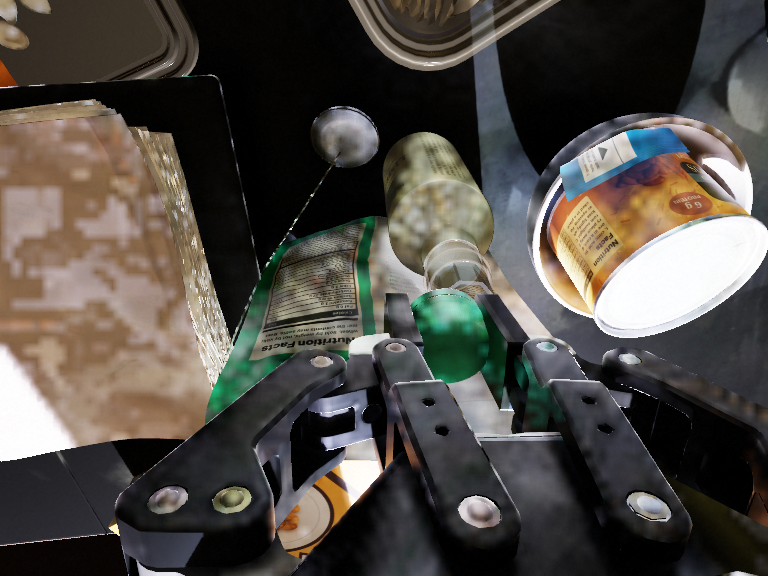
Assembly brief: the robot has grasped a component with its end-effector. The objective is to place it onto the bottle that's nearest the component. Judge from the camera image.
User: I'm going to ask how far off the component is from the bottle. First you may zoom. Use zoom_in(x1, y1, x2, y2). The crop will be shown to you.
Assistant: zoom_in(340, 210, 520, 390)
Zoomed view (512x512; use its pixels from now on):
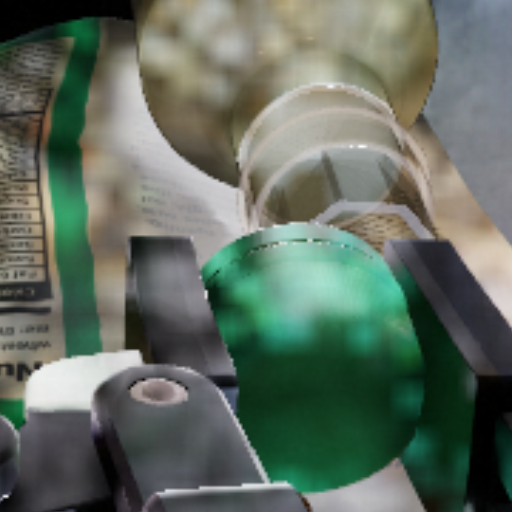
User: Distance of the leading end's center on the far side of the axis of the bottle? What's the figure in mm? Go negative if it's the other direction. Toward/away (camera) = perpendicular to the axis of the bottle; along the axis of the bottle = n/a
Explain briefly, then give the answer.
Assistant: Leading end at x=289, y=311, bottle at x=359, y=272
Gap along the axis ≈ 9.5 mm
Pushed straight on, it lands at x=278, y=269
Its miss has a component of 24.7 px nearer to the camera
Scale that way ≈ 6.95 px/mm
Offset = 24.7 / 6.95 = 3.6 mm
So: -3.6
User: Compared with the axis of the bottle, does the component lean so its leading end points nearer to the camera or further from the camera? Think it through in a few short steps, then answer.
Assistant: If it were straight, the component would be seen about 34° from end-on
It's seen about 39° from end-on
Its rear end leans 39 - 34 = 5° further from the camera, so its leading end points nearer to the camera
So: nearer
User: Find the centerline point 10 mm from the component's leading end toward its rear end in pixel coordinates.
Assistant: x=303, y=367
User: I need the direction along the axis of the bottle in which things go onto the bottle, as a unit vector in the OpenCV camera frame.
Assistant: [-0.03, -0.49, 0.87]
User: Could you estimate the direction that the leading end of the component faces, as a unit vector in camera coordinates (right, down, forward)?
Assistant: [-0.06, -0.56, 0.83]
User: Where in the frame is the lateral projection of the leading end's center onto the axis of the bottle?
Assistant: x=373, y=315
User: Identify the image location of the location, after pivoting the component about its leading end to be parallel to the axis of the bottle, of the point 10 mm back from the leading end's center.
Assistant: x=300, y=361
